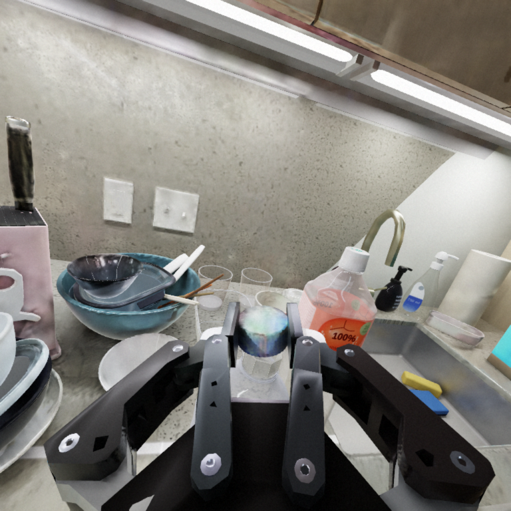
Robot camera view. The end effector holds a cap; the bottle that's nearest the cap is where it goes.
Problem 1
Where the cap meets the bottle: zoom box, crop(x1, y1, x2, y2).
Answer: crop(200, 300, 320, 420)
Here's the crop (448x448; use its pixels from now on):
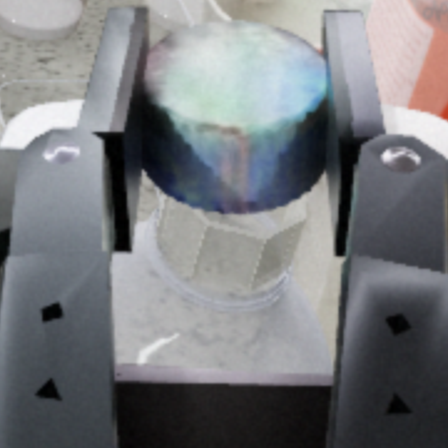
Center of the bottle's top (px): (238, 182)
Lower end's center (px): (233, 146)
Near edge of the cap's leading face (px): (213, 214)
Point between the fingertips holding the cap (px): (235, 53)
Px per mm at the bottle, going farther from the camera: 3.5
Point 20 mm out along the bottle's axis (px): (264, 96)
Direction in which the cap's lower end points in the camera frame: [-0.01, 0.95, 0.32]
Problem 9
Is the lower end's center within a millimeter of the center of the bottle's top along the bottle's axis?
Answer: No
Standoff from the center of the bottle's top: 15.4 mm
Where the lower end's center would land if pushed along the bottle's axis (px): (213, 215)
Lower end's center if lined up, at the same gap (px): (258, 116)
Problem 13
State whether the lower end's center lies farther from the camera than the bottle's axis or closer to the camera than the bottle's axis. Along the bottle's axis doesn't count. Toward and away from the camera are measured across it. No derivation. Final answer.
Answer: Closer
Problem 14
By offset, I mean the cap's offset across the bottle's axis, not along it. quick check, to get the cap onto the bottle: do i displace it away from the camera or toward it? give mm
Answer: away from the camera, 10.8 mm
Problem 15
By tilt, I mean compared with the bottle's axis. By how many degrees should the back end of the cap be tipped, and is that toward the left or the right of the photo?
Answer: 13°, toward the right.
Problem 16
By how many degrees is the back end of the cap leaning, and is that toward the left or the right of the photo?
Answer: 13°, toward the left.
